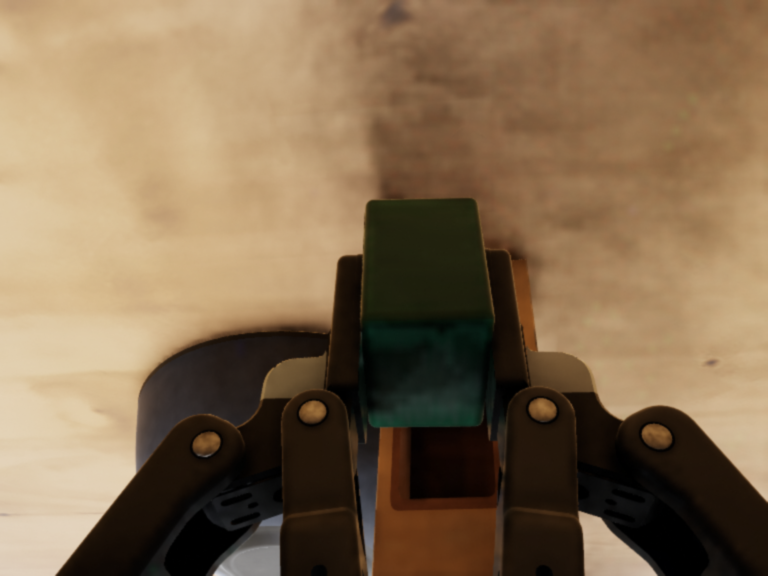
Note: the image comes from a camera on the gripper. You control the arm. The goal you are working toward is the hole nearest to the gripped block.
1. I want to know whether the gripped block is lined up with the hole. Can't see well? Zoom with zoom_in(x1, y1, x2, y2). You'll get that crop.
zoom_in(170, 156, 590, 576)
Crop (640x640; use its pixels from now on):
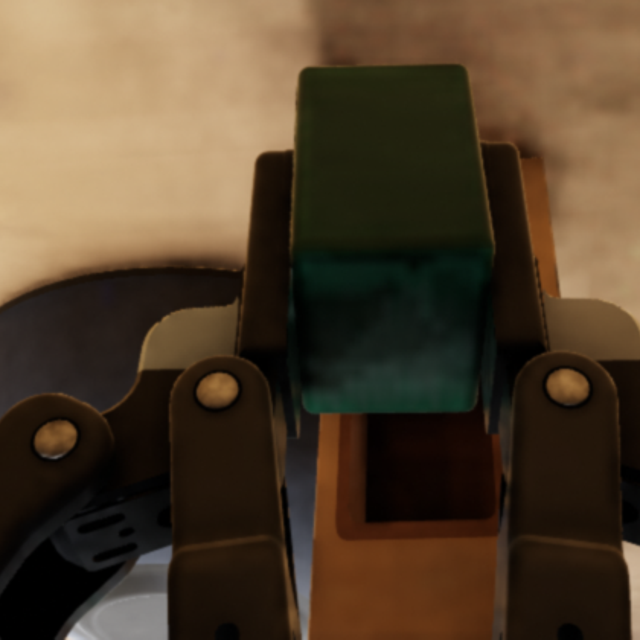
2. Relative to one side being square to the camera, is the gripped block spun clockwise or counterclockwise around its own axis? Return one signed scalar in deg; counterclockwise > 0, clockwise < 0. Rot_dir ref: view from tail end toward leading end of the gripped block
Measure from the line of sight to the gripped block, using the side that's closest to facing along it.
2
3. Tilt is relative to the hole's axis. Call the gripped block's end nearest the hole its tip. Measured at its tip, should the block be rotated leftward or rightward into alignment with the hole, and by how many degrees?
Rightward, 8°
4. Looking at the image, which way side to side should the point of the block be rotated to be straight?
Right
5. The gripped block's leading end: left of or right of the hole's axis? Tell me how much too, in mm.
left, 2.1 mm
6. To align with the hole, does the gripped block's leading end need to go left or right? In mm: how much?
right, 2.1 mm
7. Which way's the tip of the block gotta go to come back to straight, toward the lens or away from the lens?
Away
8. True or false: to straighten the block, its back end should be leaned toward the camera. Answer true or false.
true
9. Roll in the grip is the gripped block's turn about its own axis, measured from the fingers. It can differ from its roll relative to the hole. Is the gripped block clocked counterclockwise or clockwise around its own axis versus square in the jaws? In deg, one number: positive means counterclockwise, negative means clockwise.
1
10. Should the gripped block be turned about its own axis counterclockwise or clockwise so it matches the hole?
clockwise
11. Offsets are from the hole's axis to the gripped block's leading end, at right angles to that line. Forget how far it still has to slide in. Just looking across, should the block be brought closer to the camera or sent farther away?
farther away
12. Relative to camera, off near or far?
Near
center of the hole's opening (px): (420, 422)
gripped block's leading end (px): (385, 314)
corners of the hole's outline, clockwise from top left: (354, 340), (485, 333), (497, 518), (347, 523)
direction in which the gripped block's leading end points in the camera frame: [0.03, 0.72, 0.70]
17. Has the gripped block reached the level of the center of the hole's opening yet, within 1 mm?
no
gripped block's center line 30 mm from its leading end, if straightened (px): (358, 190)
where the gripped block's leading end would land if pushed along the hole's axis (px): (414, 451)
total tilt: 9°
